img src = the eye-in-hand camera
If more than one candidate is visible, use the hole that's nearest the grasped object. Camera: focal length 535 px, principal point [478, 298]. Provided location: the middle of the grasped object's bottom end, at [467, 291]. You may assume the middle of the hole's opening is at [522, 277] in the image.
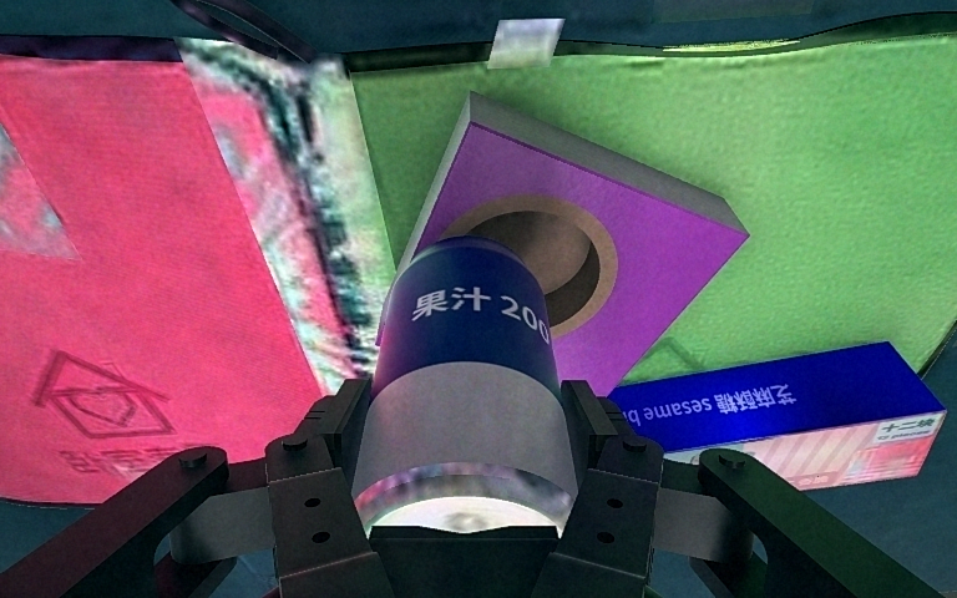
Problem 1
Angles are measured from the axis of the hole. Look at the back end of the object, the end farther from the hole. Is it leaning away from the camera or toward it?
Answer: Toward it
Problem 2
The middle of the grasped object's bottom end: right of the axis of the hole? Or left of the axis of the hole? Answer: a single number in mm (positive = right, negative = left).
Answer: -21.3
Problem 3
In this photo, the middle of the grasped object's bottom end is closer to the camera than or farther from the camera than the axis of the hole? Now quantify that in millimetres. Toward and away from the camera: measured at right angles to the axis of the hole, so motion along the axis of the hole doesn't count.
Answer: Farther, 0.8 mm
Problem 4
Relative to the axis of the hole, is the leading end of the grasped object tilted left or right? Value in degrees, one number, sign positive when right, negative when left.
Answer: 0
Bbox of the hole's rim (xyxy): [446, 211, 600, 332]
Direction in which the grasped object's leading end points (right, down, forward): [-0.01, -0.61, 0.79]
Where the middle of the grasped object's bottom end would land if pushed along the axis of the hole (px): [467, 282]
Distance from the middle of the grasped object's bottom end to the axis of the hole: 21.3 mm
